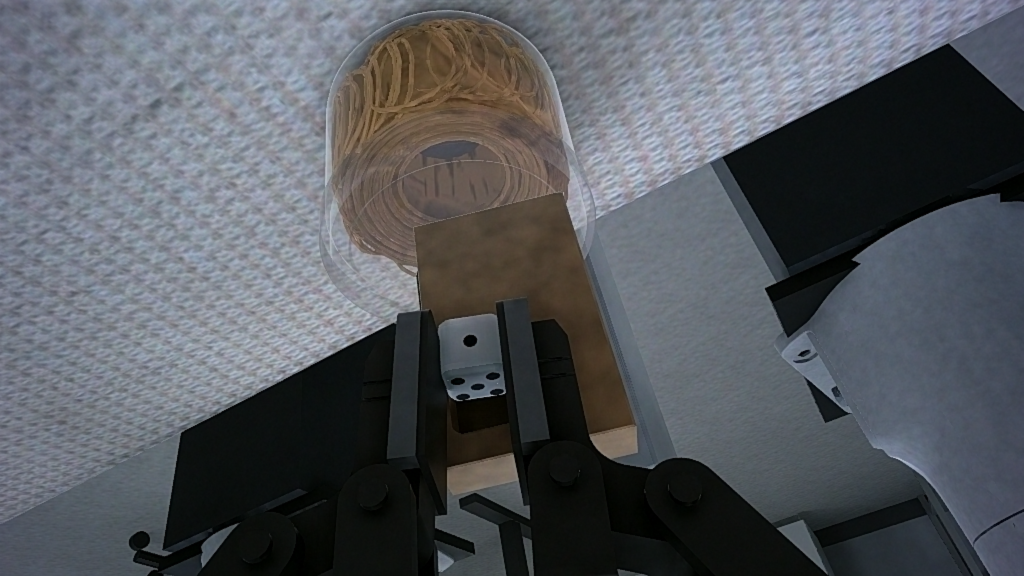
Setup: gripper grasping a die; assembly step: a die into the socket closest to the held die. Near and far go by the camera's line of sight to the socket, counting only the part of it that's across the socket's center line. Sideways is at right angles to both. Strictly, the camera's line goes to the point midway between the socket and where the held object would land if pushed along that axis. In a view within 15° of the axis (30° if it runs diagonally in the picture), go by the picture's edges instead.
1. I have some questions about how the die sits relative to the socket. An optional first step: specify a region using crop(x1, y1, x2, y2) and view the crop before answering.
crop(390, 300, 550, 460)
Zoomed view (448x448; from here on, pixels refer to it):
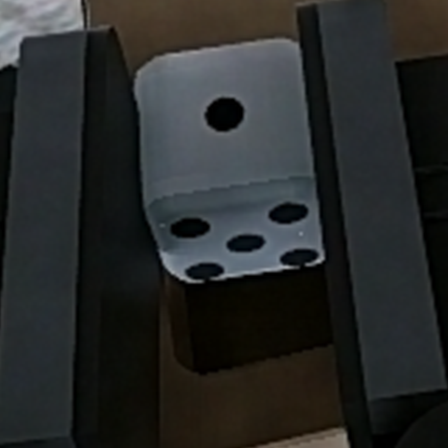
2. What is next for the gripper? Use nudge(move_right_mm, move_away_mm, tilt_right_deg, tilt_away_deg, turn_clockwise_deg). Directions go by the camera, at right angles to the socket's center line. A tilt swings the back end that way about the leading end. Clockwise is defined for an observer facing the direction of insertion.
nudge(-2.0, -3.0, -3, 4, -3)
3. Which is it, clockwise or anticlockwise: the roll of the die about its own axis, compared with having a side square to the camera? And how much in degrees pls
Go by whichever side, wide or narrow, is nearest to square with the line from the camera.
clockwise, 9 degrees
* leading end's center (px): (249, 203)
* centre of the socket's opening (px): (255, 277)
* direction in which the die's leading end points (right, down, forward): [0.09, 0.57, 0.82]
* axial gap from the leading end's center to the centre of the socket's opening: 7 mm
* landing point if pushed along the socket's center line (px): (265, 242)
